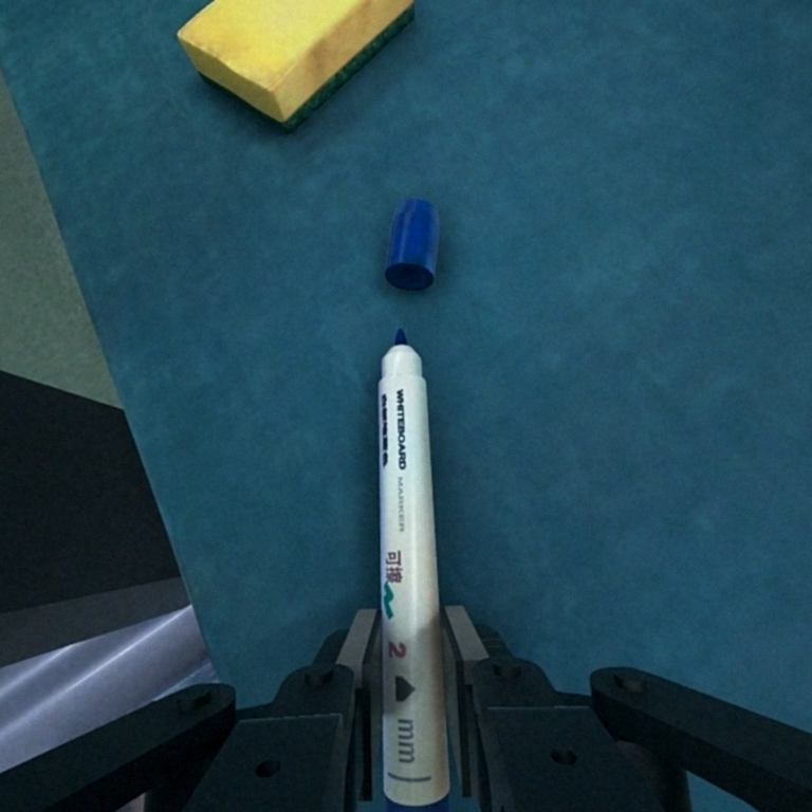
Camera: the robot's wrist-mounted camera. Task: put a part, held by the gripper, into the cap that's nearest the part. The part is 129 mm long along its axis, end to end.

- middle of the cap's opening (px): [409, 278]
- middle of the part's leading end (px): [400, 330]
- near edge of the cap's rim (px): [410, 267]
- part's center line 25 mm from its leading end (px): [402, 397]
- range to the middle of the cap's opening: 16.1 cm
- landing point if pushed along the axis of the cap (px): [408, 265]
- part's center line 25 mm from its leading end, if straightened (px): [392, 399]
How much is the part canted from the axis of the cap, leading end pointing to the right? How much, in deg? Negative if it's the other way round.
-8
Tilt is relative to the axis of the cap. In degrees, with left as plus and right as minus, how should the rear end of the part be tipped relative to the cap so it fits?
+8°
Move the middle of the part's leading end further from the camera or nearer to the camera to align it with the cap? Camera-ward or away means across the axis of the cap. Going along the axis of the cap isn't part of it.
further
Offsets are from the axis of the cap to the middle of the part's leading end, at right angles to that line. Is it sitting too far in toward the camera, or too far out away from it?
Too far in toward the camera
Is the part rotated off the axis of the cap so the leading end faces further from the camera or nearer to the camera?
further
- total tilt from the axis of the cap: 11°
